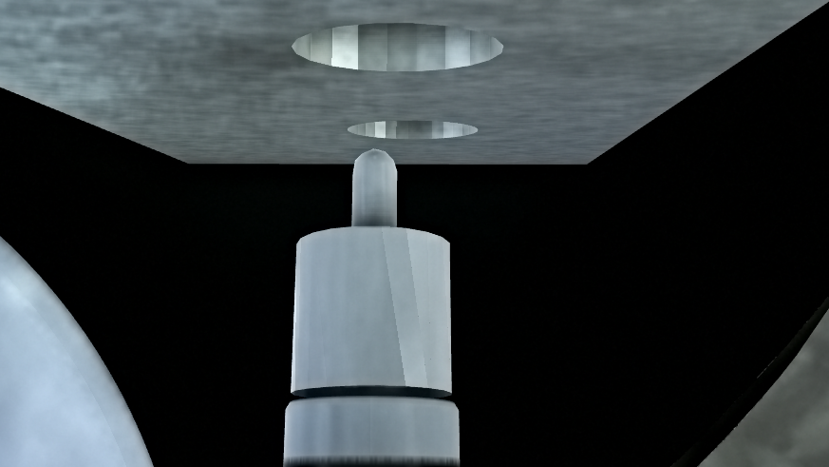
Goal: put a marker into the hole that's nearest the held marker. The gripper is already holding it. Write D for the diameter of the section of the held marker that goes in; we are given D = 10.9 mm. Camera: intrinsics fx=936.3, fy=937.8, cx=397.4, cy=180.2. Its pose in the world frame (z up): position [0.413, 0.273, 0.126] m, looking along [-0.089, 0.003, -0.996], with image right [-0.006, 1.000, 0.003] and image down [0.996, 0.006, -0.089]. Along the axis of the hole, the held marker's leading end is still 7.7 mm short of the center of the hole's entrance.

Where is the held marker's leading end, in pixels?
(375, 150)

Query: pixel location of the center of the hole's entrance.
(397, 49)

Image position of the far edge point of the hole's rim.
(396, 71)

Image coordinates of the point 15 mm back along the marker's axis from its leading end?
(372, 354)

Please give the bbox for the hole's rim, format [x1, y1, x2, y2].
[292, 23, 503, 71]

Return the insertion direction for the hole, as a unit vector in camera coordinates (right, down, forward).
[0.01, -1.00, 0.09]

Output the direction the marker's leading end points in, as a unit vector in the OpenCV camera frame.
[0.00, -0.95, 0.31]

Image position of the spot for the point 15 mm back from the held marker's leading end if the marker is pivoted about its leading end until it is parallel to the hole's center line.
(373, 354)

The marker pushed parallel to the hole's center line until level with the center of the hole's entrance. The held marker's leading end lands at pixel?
(375, 48)

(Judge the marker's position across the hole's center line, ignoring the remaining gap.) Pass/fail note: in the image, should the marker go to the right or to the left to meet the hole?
To the right

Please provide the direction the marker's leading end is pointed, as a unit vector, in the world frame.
[-0.97, 0.00, -0.22]

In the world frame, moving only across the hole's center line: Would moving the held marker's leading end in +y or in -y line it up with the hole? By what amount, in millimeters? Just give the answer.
1.6 mm +y

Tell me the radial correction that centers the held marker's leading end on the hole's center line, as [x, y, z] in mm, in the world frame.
[0.0, 1.6, -0.5]

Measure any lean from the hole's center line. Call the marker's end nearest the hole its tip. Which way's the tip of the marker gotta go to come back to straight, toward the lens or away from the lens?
Toward

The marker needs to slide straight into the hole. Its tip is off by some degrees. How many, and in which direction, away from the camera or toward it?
13 degrees, away from the camera.

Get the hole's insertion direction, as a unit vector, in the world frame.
[-1.00, 0.00, 0.00]
